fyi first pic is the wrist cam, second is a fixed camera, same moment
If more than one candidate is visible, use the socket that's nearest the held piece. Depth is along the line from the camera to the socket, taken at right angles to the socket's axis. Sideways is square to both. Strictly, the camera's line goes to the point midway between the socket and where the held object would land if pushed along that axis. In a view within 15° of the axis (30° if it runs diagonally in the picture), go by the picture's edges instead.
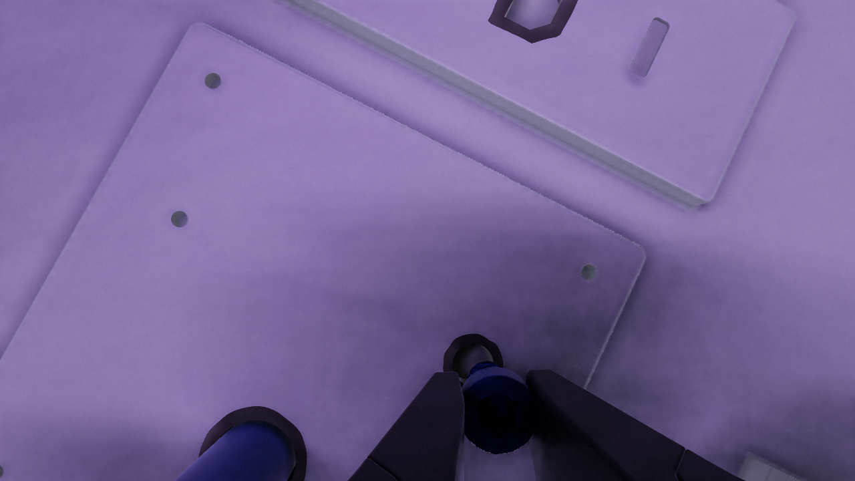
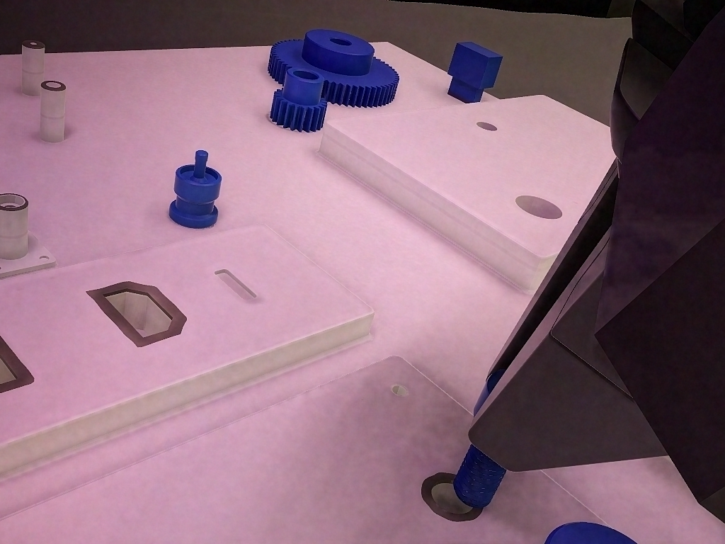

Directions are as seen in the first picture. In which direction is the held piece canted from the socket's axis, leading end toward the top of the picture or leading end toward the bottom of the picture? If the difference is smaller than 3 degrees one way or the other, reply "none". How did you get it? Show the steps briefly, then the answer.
Leading end at [486, 380]
20 mm back along its center line: [492, 402]
If it were straight, that would be at [504, 398]
The difference has a component of 4.8 px toward the bottom of the picture
At about 5.77 px/mm, that's 4.8 / 5.77 = 0.8 mm
Its rear end leans asin(0.8 / 20) = 2° that way, so its leading end points toward the top of the picture
Answer: none
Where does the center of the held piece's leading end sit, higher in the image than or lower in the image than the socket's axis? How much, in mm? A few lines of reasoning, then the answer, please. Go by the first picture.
Leading end at [486, 380], socket at [473, 364]
Gap along the axis ≈ 0.8 mm
Pushed straight in, it lands at [486, 379]
Its miss has a component of 15.2 px toward the bottom of the picture
Scale that way ≈ 4.81 px/mm
Offset = 15.2 / 4.81 = 3.2 mm
Answer: 3.2 mm lower
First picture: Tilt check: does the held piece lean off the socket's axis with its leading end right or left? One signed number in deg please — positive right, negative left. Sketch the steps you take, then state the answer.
Leading end at [486, 380]
20 mm back along its center line: [492, 402]
If it were straight, that would be at [504, 398]
The difference has a component of 11.8 px left
At about 5.62 px/mm, that's 11.8 / 5.62 = 2.1 mm
Its rear end leans asin(2.1 / 20) = 6° that way, so its leading end points right
Answer: 6
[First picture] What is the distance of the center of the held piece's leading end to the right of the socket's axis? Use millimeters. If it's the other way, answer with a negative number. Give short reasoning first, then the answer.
Leading end at [486, 380], socket at [473, 364]
Gap along the axis ≈ 0.8 mm
Pushed straight in, it lands at [486, 379]
Its miss has a component of 12.9 px right
Scale that way ≈ 4.71 px/mm
Offset = 12.9 / 4.71 = 2.7 mm
Answer: 2.7
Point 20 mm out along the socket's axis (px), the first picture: [488, 379]
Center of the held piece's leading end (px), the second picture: [471, 491]
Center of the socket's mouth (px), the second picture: [452, 496]
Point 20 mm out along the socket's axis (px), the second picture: [482, 422]
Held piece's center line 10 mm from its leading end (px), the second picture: [487, 459]
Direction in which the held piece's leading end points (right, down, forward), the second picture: [-0.23, 0.77, 0.60]
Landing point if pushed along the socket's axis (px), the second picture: [470, 494]
